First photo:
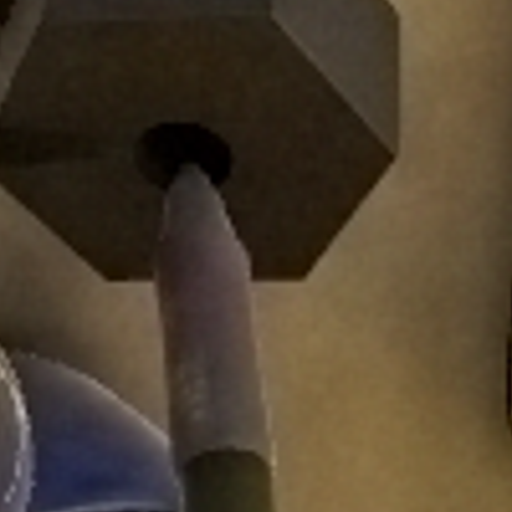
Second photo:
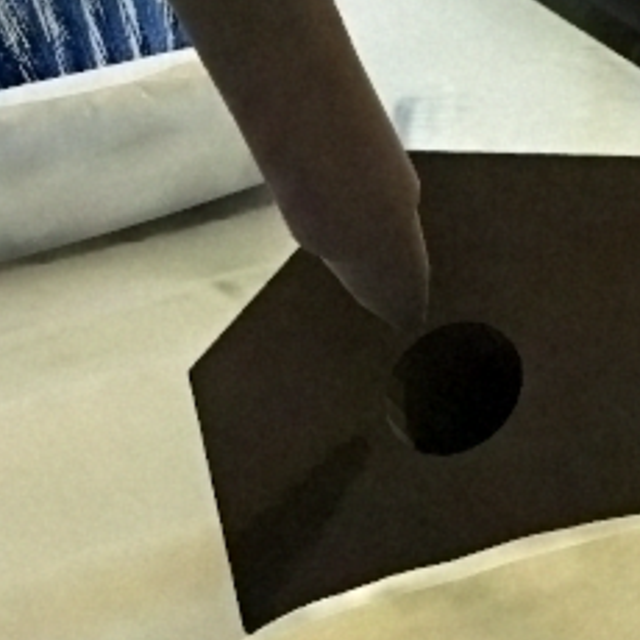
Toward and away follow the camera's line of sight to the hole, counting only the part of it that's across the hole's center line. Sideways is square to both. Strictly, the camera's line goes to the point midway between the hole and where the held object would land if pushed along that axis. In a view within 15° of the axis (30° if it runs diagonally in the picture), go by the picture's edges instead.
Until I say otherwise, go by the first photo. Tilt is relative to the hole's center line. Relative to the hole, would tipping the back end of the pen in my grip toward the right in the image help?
No

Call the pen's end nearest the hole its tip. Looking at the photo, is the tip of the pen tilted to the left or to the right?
To the left.

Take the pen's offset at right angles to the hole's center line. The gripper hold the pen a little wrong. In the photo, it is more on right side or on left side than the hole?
Right side

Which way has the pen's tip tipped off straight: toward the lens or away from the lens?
Away from the lens, by 3°.

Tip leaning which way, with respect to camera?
Away from the camera.

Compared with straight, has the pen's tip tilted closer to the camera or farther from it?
Farther from the camera.

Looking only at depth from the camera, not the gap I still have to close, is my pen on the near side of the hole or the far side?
It's on the near side.

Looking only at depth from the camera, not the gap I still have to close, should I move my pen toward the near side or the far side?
Toward the far side.
